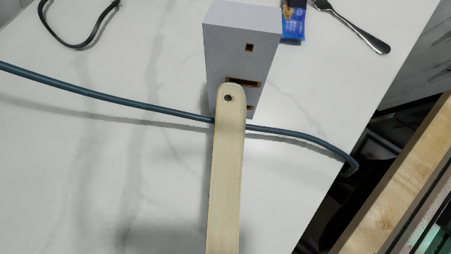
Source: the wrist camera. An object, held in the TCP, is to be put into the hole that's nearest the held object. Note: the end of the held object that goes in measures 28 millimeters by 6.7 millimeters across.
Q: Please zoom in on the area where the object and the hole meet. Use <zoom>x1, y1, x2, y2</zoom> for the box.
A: <zoom>160, 70, 290, 200</zoom>
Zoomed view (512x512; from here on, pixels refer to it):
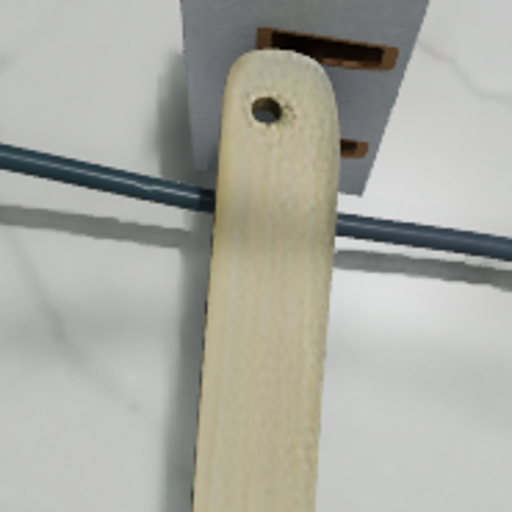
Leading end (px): (281, 55)
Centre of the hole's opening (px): (325, 51)
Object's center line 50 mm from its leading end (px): (273, 245)
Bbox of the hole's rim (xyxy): [269, 32, 383, 67]
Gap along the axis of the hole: 3.9 mm
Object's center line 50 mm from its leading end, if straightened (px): (244, 224)
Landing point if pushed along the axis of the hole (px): (283, 45)
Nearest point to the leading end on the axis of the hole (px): (323, 62)
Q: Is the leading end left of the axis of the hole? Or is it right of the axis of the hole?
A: Left
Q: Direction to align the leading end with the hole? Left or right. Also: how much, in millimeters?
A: Right, 10.7 mm
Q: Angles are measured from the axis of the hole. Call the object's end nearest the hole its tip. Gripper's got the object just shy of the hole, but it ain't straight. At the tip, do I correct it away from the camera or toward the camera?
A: Away
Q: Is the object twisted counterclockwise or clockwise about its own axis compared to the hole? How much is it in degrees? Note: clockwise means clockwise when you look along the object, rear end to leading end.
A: Clockwise, 6 degrees
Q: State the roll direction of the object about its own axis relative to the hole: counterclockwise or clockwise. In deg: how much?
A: Clockwise, 6 degrees
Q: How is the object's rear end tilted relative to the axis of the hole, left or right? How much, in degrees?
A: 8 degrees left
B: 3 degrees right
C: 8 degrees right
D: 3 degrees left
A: C
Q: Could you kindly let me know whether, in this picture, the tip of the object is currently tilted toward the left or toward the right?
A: The tip is tilted toward the left.
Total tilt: 12 degrees
